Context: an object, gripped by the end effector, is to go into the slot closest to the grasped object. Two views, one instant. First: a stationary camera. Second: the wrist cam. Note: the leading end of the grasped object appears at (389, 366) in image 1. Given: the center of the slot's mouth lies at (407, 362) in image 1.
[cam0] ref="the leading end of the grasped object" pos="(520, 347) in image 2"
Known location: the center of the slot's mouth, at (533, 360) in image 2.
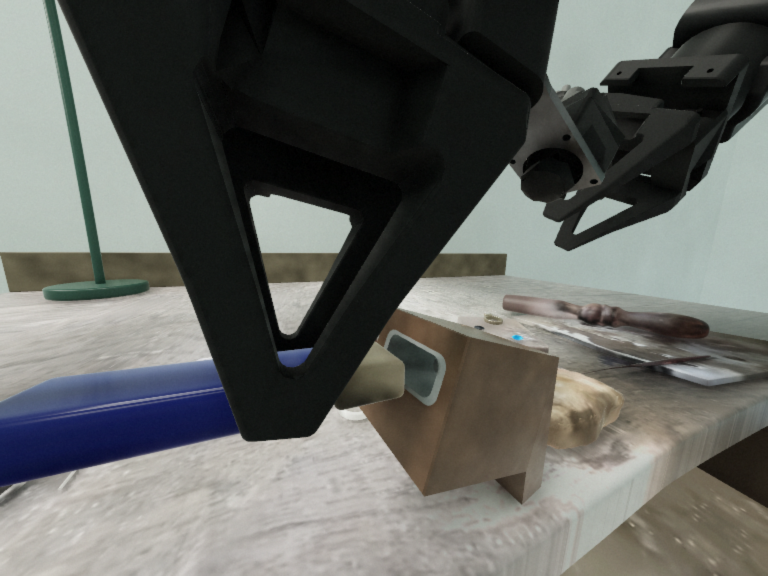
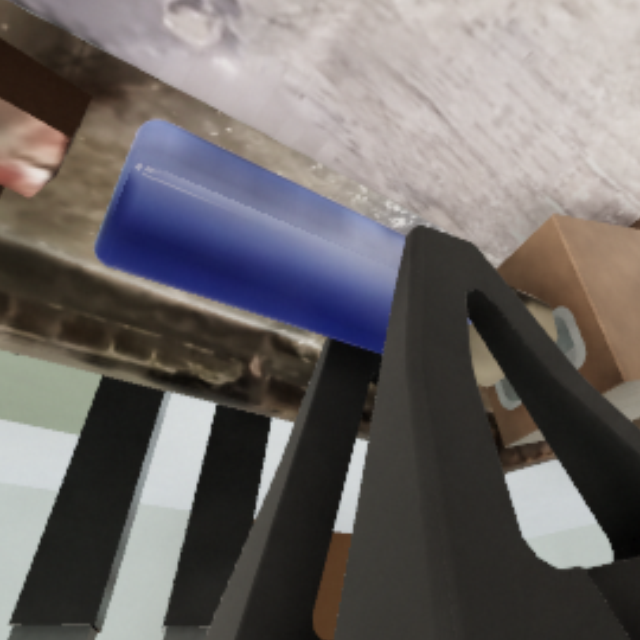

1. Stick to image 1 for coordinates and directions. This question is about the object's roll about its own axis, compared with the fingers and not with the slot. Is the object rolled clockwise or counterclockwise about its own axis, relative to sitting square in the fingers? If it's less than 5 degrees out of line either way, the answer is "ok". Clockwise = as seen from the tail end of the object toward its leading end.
ok
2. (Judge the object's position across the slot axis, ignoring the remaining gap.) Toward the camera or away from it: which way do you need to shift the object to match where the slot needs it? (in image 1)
Toward
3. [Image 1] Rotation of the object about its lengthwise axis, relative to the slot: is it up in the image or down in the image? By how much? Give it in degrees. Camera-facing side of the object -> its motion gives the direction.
Up, 3.7 degrees
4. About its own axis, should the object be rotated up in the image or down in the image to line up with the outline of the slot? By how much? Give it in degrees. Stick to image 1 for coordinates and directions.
Down, 3.7 degrees
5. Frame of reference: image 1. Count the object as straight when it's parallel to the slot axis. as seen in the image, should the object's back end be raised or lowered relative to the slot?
it should be raised.
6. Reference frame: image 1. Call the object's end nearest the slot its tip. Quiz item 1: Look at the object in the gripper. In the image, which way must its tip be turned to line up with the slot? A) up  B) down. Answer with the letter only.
B
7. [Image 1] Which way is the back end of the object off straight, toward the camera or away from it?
Away from the camera, by 12.5°.
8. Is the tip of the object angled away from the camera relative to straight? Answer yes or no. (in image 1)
no
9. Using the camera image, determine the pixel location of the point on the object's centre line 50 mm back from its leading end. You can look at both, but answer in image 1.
(192, 397)
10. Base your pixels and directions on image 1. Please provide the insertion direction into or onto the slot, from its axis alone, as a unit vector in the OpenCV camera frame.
[0.82, 0.25, 0.51]
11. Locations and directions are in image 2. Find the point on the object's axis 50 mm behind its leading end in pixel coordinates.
(313, 262)
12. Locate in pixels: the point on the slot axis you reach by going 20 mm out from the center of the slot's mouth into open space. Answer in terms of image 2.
(465, 364)
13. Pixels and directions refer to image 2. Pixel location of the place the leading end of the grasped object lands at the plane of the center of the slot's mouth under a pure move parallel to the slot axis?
(535, 346)
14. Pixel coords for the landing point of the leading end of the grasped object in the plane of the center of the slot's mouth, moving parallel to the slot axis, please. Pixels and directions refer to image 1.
(401, 367)
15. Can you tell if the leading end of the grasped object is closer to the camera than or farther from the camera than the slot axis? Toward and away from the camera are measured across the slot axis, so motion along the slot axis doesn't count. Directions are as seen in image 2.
Closer
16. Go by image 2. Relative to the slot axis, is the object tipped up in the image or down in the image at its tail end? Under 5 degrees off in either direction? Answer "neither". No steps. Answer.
Up
